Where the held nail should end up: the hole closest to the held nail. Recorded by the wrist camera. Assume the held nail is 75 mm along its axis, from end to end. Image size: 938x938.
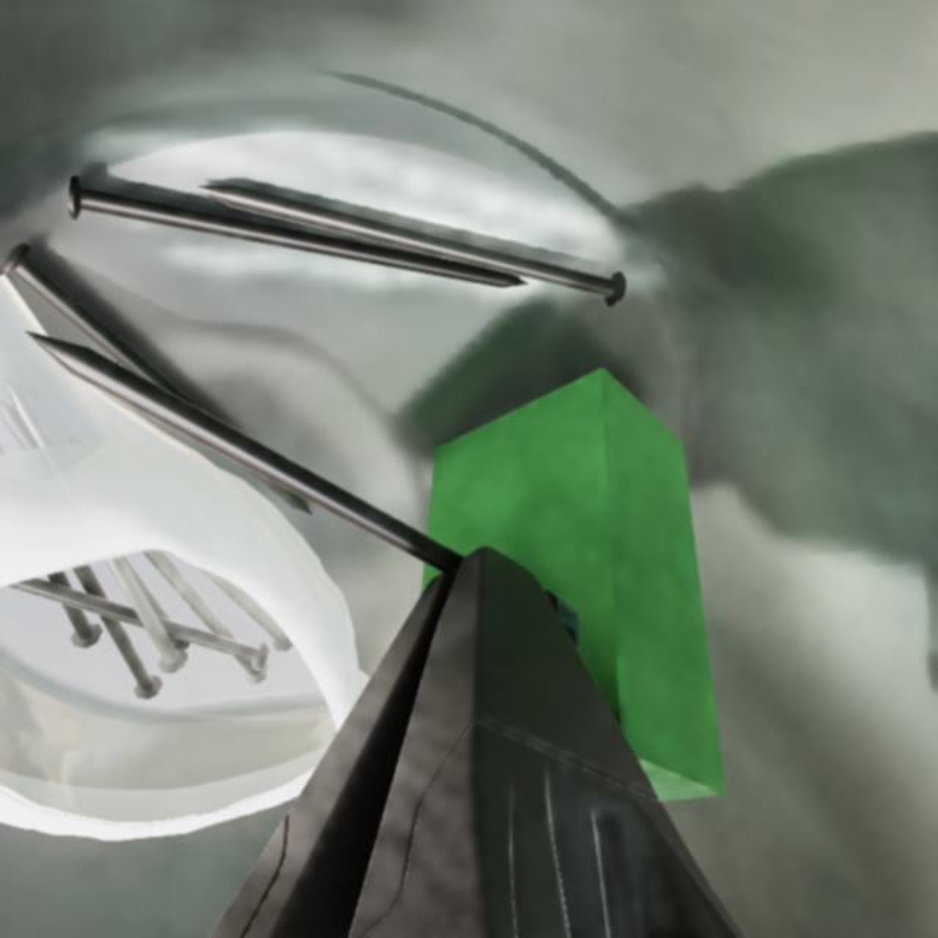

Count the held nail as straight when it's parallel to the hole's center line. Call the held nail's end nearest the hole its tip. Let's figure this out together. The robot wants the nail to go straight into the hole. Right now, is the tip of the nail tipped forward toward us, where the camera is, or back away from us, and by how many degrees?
Forward toward us, 5 degrees.
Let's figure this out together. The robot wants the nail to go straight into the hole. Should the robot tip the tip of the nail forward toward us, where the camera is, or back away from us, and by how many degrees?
Back away from us, 5 degrees.
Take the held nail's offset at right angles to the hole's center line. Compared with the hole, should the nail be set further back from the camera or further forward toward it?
Further back
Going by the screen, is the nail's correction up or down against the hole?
The correction is down on the screen.
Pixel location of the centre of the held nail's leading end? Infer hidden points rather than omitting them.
[544, 613]
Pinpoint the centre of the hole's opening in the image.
[547, 636]
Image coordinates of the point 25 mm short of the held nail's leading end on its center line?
[416, 543]
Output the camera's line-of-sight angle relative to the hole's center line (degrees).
42
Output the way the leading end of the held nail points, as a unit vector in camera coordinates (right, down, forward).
[0.72, 0.46, 0.52]
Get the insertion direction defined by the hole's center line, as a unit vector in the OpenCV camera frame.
[0.66, 0.45, 0.60]
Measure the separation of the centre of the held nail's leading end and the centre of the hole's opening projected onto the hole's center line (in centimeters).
0.68
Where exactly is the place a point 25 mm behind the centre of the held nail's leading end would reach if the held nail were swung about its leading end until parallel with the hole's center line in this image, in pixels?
[425, 547]
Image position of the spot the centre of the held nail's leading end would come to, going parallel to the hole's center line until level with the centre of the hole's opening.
[571, 628]
